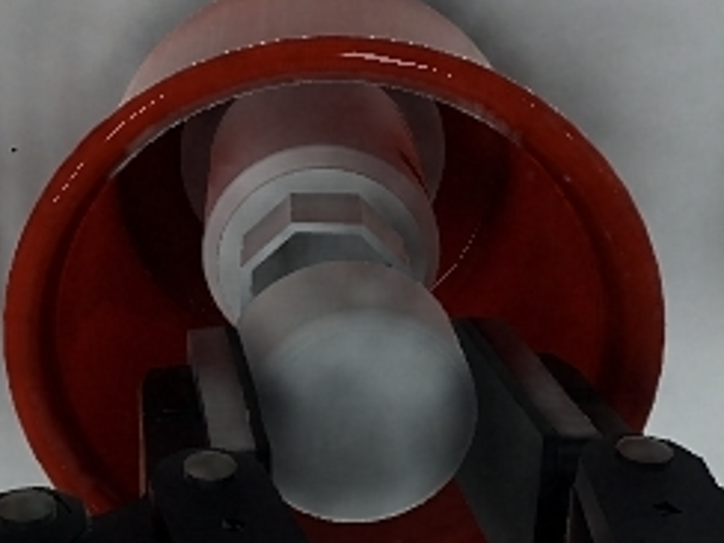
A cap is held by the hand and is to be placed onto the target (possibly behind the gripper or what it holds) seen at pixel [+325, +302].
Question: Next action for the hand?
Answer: Swing the cap's back end 8° left, pivoting on its leading end. Shift the cap 2.4 mm toward the camera. Then push it straight on.
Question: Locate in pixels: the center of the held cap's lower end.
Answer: (339, 371)
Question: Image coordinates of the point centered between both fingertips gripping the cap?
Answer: (337, 389)
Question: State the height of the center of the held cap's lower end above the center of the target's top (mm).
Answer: 16.9 mm
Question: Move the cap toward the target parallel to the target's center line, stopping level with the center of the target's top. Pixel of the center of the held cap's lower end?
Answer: (334, 316)
